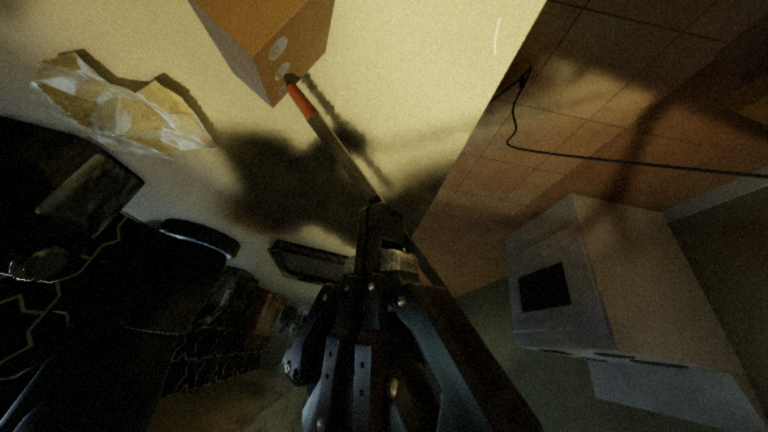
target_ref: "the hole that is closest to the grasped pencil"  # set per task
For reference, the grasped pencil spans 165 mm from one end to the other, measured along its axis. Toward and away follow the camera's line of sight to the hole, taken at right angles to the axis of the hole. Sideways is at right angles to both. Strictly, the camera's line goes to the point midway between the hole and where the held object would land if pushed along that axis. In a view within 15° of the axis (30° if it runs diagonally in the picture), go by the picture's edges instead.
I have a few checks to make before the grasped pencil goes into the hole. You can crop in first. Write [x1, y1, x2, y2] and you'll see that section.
[240, 40, 340, 140]
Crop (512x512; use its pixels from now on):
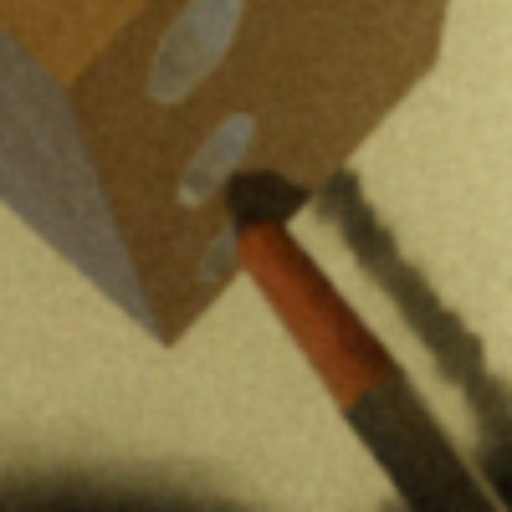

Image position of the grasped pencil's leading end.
(232, 204)

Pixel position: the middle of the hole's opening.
(216, 161)

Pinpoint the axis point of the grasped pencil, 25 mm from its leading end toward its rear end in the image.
(419, 453)

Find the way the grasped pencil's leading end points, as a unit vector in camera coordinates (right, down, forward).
[-0.56, -0.73, -0.39]

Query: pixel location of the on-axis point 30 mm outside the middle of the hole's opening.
(478, 417)

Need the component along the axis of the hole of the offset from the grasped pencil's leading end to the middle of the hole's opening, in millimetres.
3.6 mm

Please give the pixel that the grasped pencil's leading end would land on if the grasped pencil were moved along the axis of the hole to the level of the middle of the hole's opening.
(197, 170)

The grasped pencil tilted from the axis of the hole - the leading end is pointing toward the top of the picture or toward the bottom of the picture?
up

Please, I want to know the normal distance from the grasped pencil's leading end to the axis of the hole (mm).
2.9 mm
